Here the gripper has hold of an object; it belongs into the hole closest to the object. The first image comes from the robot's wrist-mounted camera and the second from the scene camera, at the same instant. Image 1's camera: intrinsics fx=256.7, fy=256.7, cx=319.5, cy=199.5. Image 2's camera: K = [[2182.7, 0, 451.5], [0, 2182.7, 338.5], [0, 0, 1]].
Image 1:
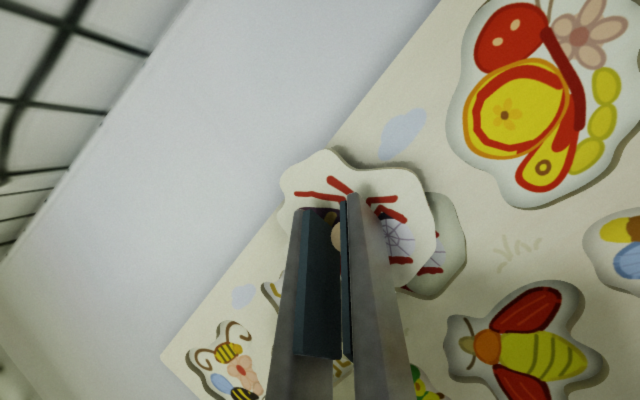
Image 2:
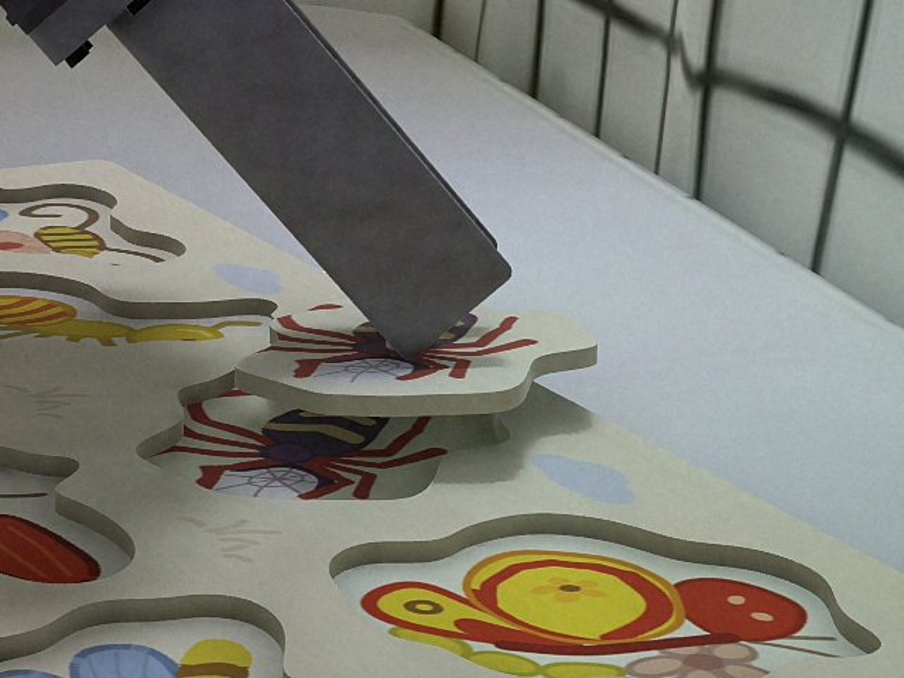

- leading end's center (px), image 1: (347, 224)
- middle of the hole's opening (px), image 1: (382, 244)
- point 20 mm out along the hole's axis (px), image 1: (377, 266)
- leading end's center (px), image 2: (408, 361)
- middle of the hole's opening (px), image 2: (319, 427)
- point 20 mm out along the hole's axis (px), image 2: (323, 312)
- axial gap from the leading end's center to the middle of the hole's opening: 0.9 cm
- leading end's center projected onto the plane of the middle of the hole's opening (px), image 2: (406, 410)
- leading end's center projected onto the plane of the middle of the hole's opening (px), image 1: (352, 217)

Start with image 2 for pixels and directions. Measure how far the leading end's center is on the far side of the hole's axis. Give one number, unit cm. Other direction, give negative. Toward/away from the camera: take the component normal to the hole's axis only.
1.0

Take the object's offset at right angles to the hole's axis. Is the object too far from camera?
Yes

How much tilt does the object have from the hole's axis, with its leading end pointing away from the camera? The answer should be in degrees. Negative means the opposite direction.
-3

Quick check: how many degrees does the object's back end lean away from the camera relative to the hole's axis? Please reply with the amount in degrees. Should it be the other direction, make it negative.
3

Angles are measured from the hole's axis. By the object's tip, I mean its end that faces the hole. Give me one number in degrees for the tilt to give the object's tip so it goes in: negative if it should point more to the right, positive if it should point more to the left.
+3°
